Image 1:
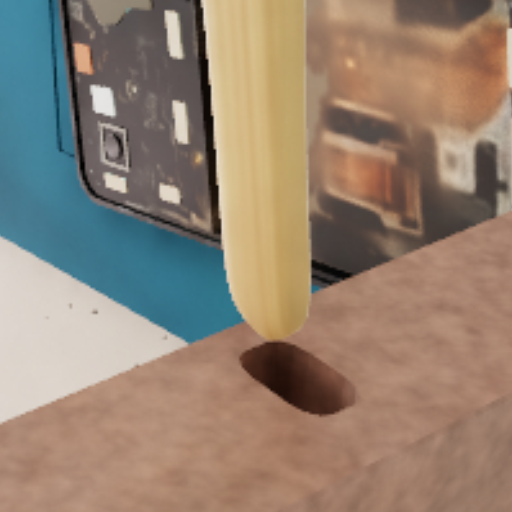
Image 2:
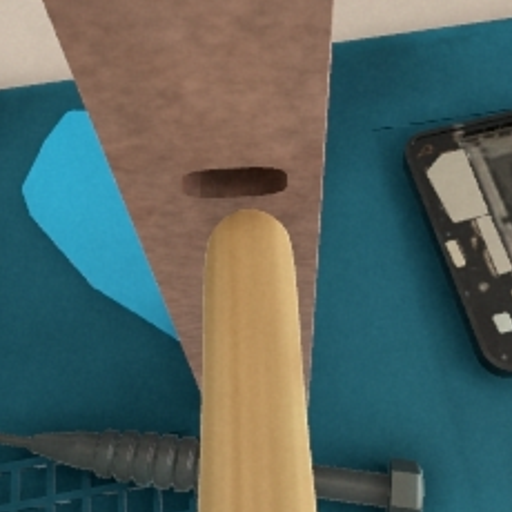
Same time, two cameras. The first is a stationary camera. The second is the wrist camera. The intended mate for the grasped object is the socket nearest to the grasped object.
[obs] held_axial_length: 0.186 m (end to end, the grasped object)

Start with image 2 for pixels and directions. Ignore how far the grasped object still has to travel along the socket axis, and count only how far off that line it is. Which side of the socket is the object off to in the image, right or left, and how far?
Right, 2 mm

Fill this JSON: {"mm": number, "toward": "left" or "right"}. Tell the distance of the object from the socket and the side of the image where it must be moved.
{"mm": 2, "toward": "left"}

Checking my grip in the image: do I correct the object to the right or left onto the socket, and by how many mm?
Left, 2 mm

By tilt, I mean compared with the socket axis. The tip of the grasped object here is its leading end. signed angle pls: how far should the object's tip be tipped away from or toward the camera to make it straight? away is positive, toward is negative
-8°

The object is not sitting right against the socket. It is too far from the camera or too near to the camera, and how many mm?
Too near to the camera, by 3 mm.

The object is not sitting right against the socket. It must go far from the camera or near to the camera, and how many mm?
Far from the camera, by 3 mm.
